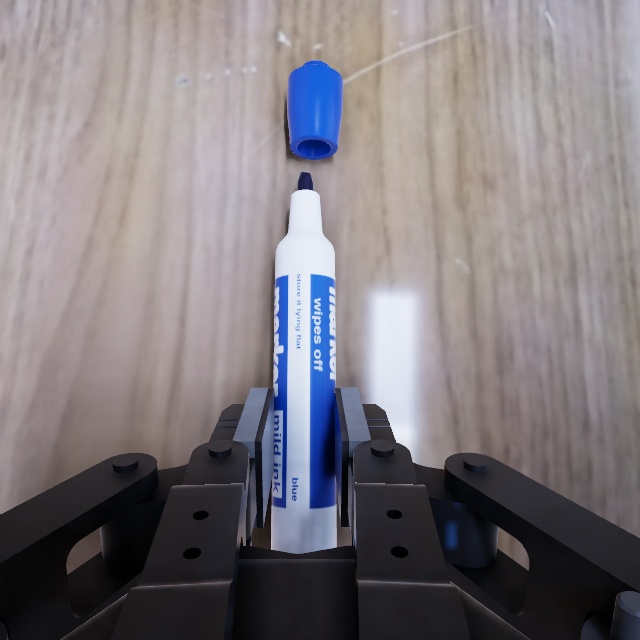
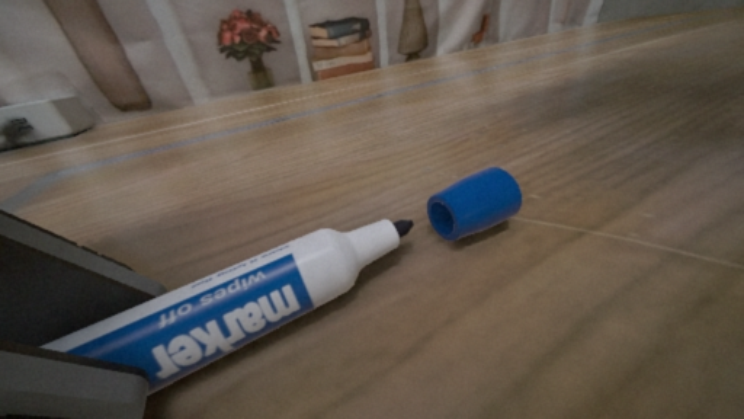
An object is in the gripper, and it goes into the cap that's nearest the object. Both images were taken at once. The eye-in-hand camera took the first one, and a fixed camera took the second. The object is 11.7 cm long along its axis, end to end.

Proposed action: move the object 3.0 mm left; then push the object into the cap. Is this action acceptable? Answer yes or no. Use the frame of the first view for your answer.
No. That move goes the wrong way. Move the object 3.0 mm right. Then slide it straight in.
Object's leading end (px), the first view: (303, 170)
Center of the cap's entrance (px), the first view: (313, 148)
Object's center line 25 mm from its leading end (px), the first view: (303, 246)
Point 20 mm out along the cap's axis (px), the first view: (312, 208)
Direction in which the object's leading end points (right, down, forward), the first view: [0.00, -0.98, 0.18]
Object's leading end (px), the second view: (415, 222)
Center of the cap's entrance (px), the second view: (441, 218)
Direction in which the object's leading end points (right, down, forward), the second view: [0.87, -0.37, 0.32]
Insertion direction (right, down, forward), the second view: [0.88, -0.35, 0.31]
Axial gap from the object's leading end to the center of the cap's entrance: 7.5 mm
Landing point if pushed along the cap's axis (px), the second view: (435, 213)
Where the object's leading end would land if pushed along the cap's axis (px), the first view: (304, 148)
